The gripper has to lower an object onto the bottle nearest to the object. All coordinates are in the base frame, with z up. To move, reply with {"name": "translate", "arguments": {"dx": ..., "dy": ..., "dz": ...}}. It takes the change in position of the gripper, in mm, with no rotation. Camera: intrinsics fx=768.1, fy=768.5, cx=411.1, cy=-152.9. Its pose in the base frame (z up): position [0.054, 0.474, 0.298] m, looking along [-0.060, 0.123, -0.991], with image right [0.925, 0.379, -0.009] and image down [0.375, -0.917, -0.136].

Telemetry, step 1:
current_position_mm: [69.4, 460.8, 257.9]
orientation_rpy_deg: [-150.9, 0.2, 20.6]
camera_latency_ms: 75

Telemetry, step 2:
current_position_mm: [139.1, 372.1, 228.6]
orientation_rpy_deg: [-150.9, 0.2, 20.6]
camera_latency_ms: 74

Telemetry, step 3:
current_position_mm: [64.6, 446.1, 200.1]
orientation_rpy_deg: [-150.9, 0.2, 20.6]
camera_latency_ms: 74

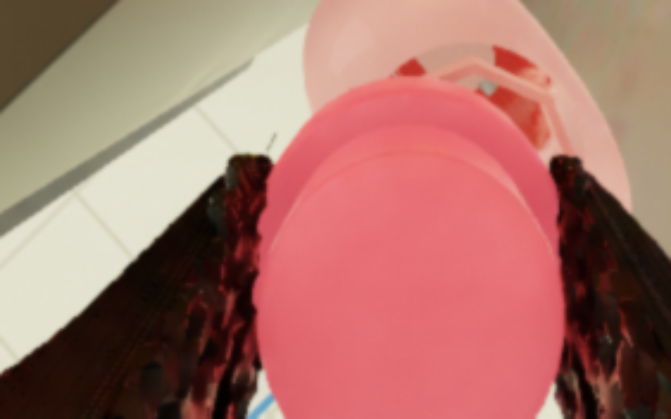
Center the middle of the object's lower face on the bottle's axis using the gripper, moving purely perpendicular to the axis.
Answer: {"name": "translate", "arguments": {"dx": 6.9, "dy": 6.1, "dz": 0.0}}
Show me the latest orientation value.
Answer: [-150.9, 0.2, 20.6]
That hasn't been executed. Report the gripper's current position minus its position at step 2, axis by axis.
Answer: [-74.5, 74.0, -28.5]
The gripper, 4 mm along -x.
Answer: {"name": "translate", "arguments": {"dx": -4.0, "dy": 0.0, "dz": 0.0}}
